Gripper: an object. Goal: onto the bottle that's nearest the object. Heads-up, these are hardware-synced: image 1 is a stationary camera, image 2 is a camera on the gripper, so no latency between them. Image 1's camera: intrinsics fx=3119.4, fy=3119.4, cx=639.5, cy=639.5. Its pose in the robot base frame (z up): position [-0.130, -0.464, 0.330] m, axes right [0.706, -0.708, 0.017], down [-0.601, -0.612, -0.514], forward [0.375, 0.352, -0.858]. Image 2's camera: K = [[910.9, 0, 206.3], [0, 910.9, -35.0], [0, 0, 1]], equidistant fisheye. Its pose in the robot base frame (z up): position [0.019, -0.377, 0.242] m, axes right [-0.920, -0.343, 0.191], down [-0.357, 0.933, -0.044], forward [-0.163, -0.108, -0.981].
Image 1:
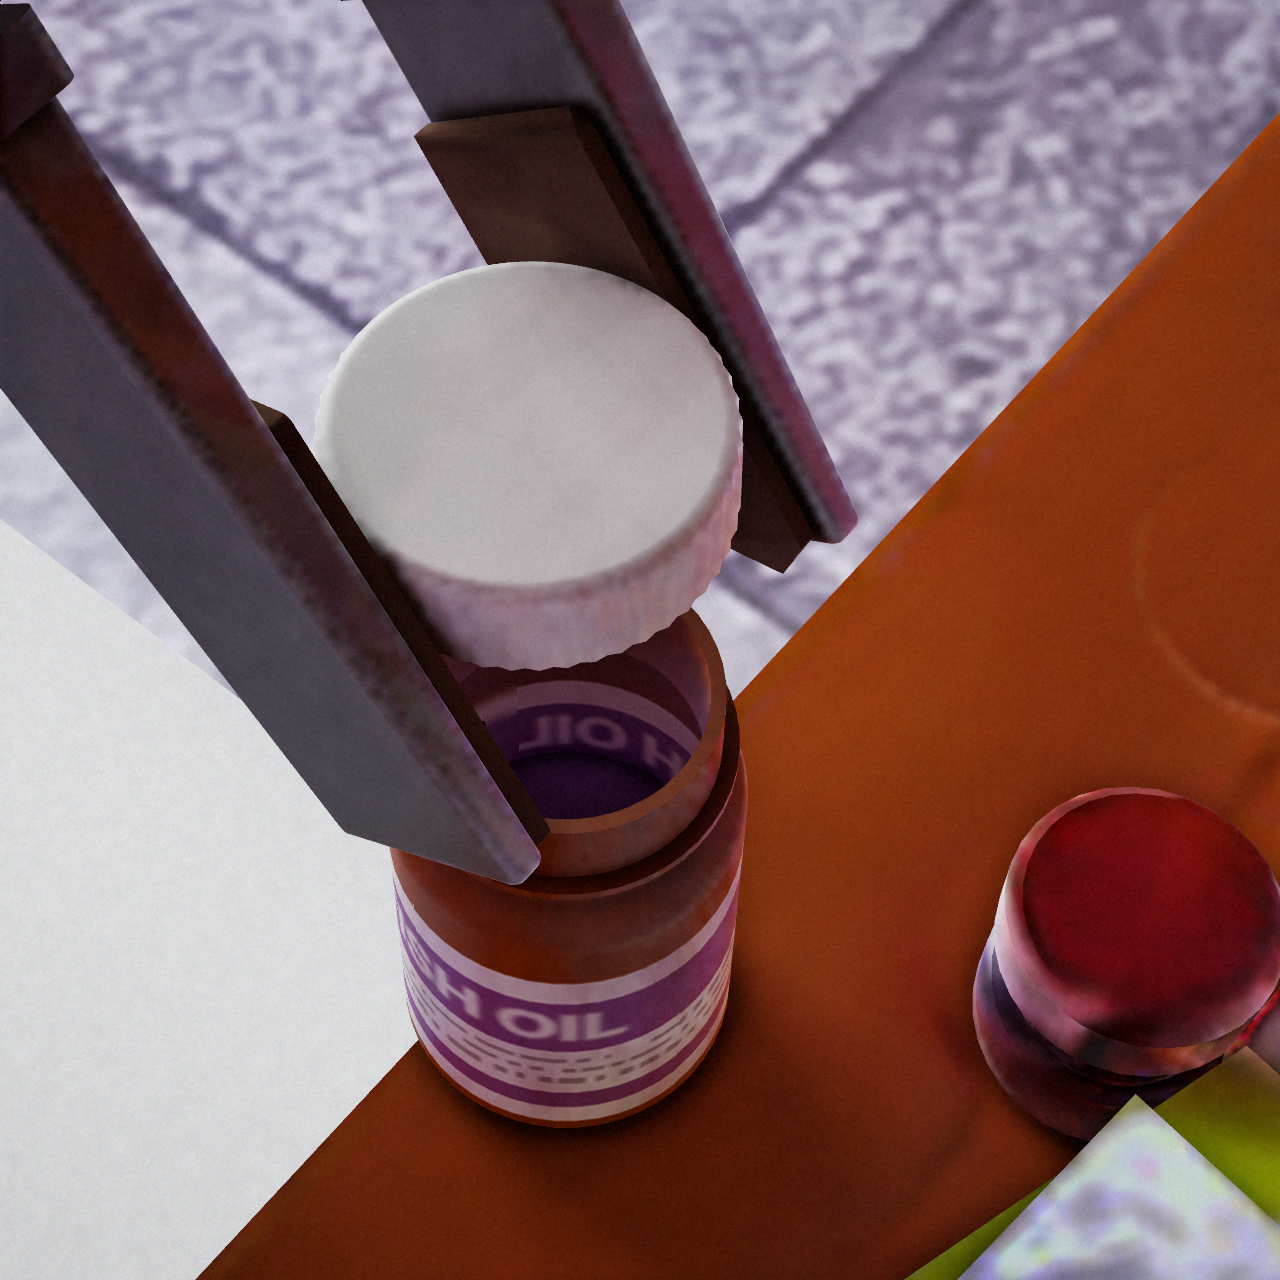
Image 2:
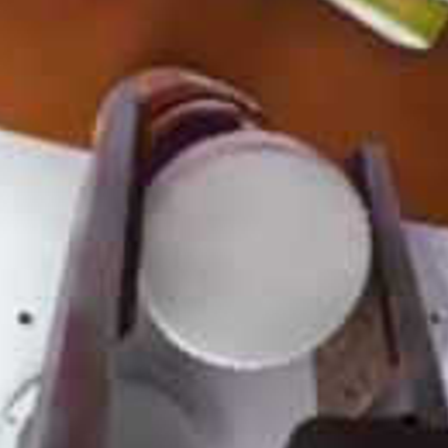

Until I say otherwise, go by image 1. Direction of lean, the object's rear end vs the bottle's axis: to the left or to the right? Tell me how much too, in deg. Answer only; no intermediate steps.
Left, 1°
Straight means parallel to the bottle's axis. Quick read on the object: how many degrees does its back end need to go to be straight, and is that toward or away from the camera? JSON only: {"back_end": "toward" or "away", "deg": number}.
{"back_end": "toward", "deg": 2}
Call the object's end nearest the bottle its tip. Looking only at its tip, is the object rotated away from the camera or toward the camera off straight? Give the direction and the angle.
Toward the camera, 2°
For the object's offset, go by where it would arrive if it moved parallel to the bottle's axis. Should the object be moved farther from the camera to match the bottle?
No
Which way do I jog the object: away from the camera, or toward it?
toward
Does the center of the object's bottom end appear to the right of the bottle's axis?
No
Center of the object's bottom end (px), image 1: (531, 494)
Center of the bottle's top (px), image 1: (565, 690)
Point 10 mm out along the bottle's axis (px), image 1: (565, 636)
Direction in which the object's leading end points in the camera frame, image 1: [0.00, 0.54, 0.84]
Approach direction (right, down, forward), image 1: [-0.02, 0.51, 0.86]
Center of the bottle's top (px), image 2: (212, 184)
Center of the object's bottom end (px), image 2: (244, 241)
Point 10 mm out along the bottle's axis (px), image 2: (223, 194)
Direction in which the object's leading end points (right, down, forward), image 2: [-0.17, 0.01, 0.99]
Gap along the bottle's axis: 30 mm
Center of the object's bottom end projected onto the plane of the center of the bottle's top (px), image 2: (208, 202)
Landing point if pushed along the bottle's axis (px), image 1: (535, 669)
